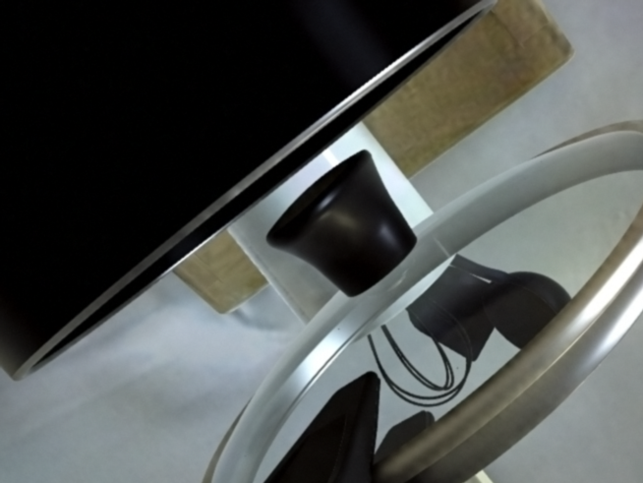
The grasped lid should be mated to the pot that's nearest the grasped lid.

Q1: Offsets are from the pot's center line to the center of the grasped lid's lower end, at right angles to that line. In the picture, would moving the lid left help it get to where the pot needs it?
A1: Yes

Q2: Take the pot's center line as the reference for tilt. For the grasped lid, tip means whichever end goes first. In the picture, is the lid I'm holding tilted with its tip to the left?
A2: Yes

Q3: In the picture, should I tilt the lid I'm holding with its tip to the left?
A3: No
